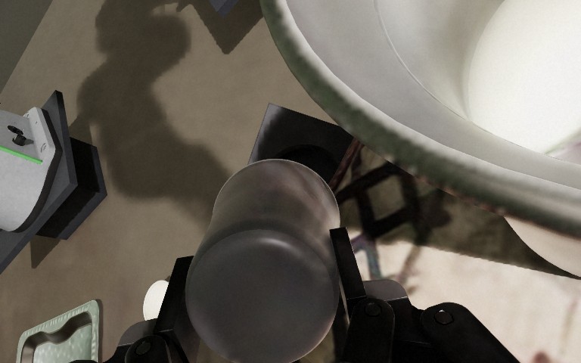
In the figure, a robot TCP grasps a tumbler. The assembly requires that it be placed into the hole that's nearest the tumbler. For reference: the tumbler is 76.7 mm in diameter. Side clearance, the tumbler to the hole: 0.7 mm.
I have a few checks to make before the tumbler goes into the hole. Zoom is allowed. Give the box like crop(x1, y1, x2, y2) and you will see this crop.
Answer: crop(130, 60, 420, 350)
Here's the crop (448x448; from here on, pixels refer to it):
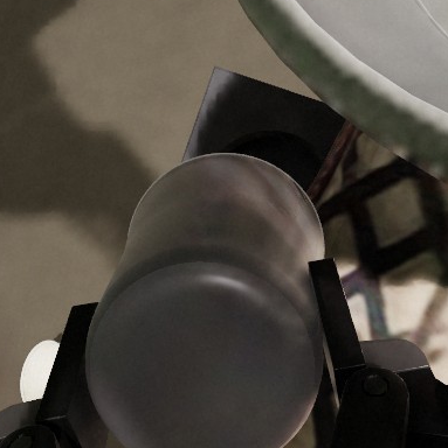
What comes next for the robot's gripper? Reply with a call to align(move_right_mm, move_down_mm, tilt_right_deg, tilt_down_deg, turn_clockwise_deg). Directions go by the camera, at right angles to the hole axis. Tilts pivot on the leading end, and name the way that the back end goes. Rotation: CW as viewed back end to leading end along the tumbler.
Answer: align(16.3, -22.1, -2, -10, 0)
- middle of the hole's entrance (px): (269, 197)
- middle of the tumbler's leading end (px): (225, 250)
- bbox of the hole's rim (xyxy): [202, 130, 338, 265]
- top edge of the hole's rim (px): (269, 130)
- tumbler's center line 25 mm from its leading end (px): (222, 268)
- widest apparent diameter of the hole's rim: 136 px
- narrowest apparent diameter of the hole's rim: 135 px
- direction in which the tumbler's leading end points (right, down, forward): [0.01, -0.14, 0.99]
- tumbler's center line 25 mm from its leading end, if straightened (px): (219, 256)
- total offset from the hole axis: 27 mm
